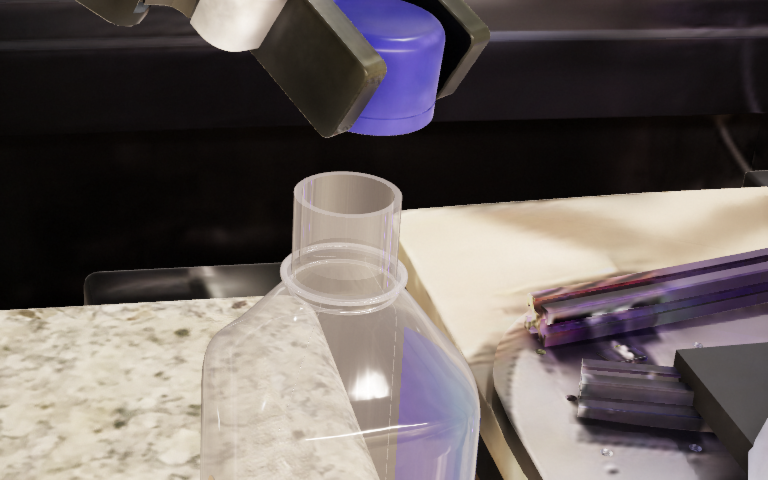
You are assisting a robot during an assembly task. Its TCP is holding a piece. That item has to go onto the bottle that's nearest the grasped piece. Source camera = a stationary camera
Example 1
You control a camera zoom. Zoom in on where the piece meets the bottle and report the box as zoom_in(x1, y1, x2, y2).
zoom_in(170, 0, 500, 330)
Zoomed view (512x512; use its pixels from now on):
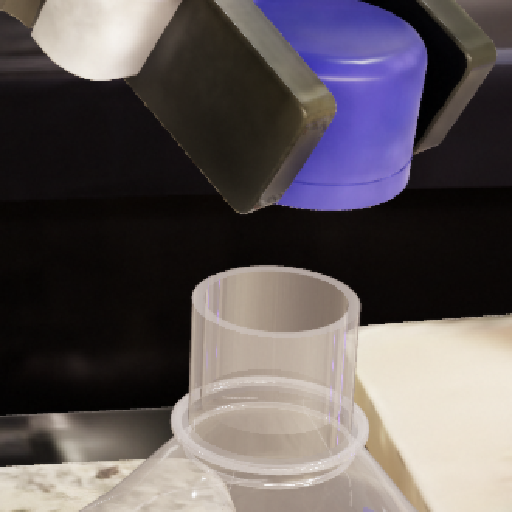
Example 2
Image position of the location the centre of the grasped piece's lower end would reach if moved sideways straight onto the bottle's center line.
(284,169)
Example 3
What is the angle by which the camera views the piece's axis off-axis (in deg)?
66
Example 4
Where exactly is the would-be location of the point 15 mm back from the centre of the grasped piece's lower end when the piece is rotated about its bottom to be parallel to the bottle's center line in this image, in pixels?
(312,69)
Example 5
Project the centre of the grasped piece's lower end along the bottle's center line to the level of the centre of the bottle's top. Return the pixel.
(298,296)
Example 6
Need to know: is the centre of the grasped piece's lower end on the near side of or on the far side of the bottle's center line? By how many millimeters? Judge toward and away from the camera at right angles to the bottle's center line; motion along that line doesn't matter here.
1.9 mm to the far side
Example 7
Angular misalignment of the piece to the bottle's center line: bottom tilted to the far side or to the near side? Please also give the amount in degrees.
3° to the far side
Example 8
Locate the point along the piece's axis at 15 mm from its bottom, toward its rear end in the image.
(319,71)
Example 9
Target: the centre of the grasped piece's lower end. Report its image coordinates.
(306,166)
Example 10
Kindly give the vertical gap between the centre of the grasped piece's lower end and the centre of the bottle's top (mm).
21.1
